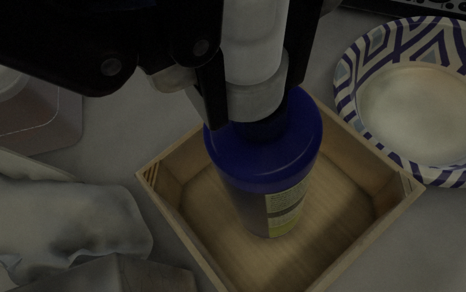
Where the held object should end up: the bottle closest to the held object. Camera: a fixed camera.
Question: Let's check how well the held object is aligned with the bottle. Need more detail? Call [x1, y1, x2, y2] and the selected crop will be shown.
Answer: [160, 0, 340, 180]
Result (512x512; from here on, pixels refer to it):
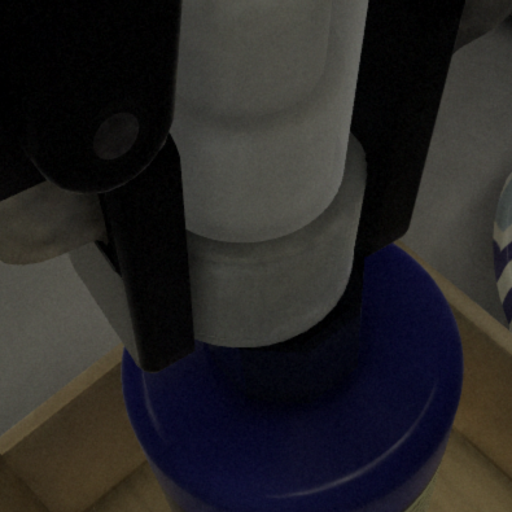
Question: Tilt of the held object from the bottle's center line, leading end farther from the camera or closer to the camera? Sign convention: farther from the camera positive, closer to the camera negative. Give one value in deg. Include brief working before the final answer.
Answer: Leading end at (242, 253)
30 mm back along its center line: (243, 70)
If it were straight, that would be at (215, 76)
The difference has a component of 3.0 px farther from the camera
At about 7.68 px/mm, that's 3.0 / 7.68 = 0.4 mm
Its top leans asin(0.4 / 30) = 1° that way, so its leading end points closer to the camera
Answer: -1
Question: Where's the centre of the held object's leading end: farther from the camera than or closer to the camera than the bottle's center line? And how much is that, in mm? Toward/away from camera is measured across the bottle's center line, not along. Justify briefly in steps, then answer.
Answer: Leading end at (242, 253), bottle at (281, 281)
Gap along the axis ≈ 3.5 mm
Pushed straight on, it lands at (244, 268)
Its miss has a component of 17.1 px farther from the camera
Scale that way ≈ 6.51 px/mm
Offset = 17.1 / 6.51 = 2.6 mm
Answer: farther, 2.6 mm
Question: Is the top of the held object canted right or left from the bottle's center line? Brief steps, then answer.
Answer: Leading end at (242, 253)
30 mm back along its center line: (243, 70)
If it were straight, that would be at (215, 76)
The difference has a component of 28.6 px right
At about 10.3 px/mm, that's 28.6 / 10.3 = 2.8 mm
Its top leans asin(2.8 / 30) = 5° that way, so its leading end points left
Answer: right
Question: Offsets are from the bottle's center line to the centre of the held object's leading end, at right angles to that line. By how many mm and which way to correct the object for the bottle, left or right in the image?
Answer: 4.5 mm right
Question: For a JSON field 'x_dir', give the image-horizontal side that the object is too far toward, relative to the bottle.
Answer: left
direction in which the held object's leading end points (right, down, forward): [0.03, 0.44, 0.90]
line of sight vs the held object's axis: 36°
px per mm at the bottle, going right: 7.8
